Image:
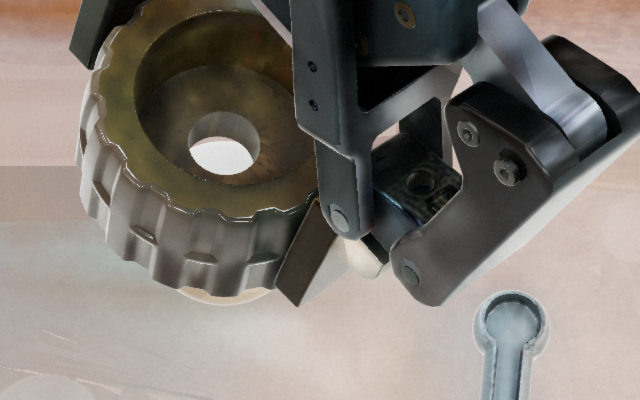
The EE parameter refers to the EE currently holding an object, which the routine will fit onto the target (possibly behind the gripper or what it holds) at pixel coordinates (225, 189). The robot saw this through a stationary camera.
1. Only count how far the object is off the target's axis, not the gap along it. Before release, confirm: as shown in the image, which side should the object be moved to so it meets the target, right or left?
Right
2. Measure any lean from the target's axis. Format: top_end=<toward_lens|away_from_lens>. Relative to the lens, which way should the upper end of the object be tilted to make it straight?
top_end=toward_lens
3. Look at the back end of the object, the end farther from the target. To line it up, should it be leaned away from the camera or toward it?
Toward it
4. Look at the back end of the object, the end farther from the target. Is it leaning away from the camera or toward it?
Away
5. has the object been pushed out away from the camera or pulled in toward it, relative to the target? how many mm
pushed out away from the camera, 2.1 mm
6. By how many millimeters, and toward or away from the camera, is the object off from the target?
2.1 mm away from the camera.
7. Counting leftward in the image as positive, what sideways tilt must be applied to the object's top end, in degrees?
5.2°
